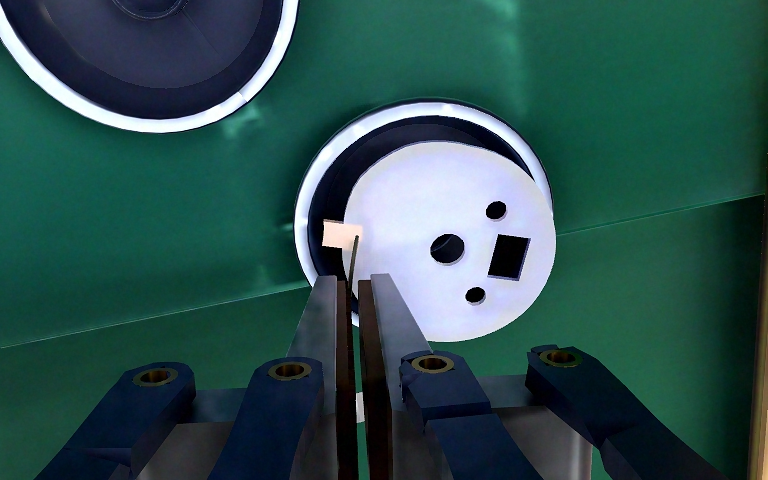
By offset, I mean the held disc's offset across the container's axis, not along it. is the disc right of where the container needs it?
yes
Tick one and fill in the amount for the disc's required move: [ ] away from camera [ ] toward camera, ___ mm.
Toward camera, 4.2 mm
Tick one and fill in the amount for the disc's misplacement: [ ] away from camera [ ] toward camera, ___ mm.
Away from camera, 4.2 mm
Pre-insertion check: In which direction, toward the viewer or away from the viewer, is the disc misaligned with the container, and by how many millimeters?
Away from the viewer, 4.2 mm
